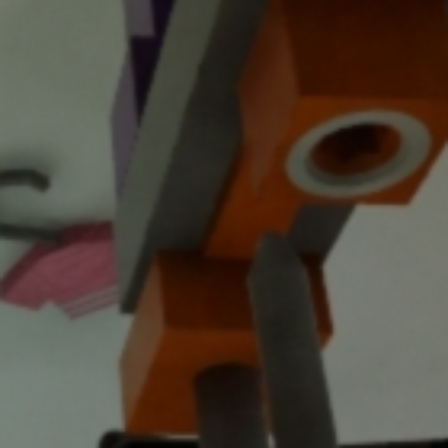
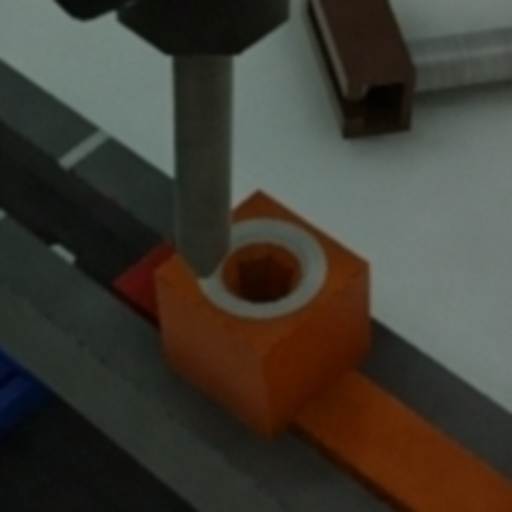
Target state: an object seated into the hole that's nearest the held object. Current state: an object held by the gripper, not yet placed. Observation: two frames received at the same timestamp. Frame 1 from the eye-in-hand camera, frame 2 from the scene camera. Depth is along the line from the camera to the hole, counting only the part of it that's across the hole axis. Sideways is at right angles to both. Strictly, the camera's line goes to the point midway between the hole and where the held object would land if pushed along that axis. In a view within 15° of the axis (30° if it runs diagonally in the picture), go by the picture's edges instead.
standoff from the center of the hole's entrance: 9 mm
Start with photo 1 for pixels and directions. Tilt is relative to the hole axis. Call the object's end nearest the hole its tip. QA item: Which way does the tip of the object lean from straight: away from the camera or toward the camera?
The tip leans 4° toward the camera.
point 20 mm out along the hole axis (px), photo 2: [252, 148]
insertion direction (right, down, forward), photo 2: [0.13, 0.68, 0.72]
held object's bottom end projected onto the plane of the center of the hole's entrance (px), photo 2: [209, 326]
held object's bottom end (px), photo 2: [203, 273]
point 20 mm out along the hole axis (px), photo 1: [388, 314]
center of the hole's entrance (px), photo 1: [357, 155]
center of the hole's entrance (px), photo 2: [260, 267]
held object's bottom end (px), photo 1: [269, 234]
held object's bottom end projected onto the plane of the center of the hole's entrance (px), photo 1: [259, 163]
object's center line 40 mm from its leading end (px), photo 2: [202, 4]
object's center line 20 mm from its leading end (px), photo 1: [299, 407]
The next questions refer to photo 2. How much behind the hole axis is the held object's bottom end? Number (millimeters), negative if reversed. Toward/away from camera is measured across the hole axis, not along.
-8
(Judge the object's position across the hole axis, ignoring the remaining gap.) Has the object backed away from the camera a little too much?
No
